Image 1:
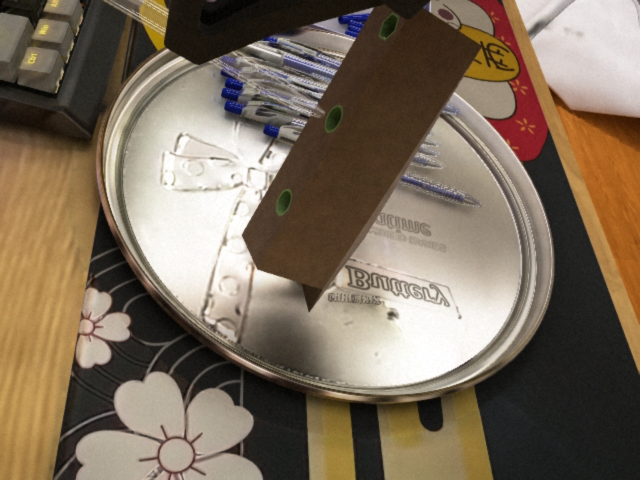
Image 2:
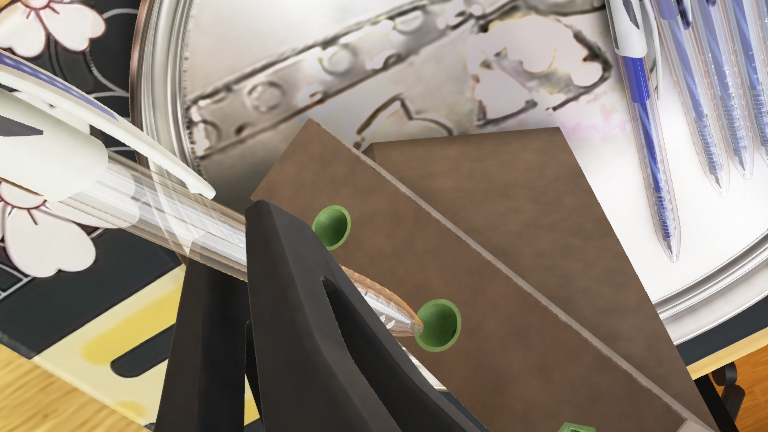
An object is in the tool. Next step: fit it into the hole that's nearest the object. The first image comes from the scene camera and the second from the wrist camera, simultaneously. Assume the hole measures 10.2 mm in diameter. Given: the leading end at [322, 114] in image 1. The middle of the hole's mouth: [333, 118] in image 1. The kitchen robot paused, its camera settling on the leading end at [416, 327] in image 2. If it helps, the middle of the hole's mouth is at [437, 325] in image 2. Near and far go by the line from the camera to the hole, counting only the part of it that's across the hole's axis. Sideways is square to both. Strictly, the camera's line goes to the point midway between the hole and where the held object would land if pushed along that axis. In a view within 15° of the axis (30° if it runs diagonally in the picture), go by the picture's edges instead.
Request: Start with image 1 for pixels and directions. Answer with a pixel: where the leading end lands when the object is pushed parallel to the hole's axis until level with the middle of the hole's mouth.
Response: [335, 121]
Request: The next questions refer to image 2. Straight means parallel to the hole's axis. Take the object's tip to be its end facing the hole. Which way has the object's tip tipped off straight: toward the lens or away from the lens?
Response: Away from the lens, by 4°.
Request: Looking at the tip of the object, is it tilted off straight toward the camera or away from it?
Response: Away
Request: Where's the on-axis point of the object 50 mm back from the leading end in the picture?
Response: [294, 271]
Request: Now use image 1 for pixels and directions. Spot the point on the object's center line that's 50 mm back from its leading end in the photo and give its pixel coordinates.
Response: [215, 51]
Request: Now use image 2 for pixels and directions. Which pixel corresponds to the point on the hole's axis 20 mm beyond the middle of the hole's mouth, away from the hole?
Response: [392, 304]
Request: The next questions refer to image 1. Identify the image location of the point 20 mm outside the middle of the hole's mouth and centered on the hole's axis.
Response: [293, 99]
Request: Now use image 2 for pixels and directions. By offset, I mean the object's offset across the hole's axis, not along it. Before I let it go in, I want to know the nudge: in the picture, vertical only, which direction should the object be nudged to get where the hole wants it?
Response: Up
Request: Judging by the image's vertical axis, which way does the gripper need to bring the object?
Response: Up
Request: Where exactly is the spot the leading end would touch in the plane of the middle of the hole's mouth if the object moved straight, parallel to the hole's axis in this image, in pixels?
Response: [430, 334]
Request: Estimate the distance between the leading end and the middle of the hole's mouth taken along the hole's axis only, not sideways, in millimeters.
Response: 7 mm
